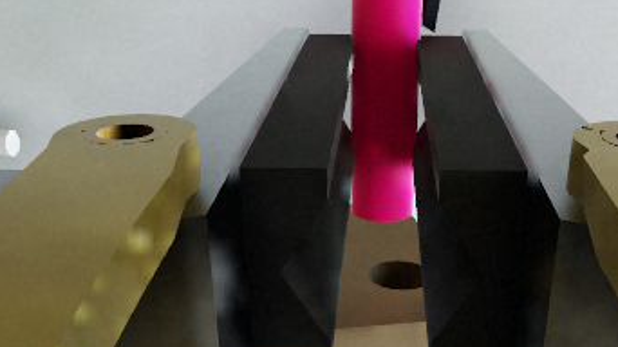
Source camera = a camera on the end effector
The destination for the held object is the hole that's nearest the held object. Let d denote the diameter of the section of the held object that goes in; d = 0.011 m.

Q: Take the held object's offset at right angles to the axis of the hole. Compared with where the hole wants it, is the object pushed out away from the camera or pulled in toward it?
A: Pulled in
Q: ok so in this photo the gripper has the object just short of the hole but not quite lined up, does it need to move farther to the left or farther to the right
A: farther to the right
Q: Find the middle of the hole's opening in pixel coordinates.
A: (400, 274)
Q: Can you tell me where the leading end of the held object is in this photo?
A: (382, 210)
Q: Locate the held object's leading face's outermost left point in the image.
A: (351, 209)
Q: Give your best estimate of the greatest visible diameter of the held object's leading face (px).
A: 62 px
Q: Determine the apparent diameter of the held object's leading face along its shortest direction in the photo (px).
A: 22 px
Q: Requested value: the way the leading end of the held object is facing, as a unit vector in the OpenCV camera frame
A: [-0.01, 0.89, 0.46]
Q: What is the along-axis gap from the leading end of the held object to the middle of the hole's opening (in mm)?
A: 15.6 mm
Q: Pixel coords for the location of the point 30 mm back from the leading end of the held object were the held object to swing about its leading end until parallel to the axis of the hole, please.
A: (388, 32)
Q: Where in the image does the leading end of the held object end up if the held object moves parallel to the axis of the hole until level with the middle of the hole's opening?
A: (379, 289)
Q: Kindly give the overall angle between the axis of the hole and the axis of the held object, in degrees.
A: 1 deg
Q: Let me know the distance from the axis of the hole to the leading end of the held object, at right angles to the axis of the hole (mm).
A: 7.4 mm
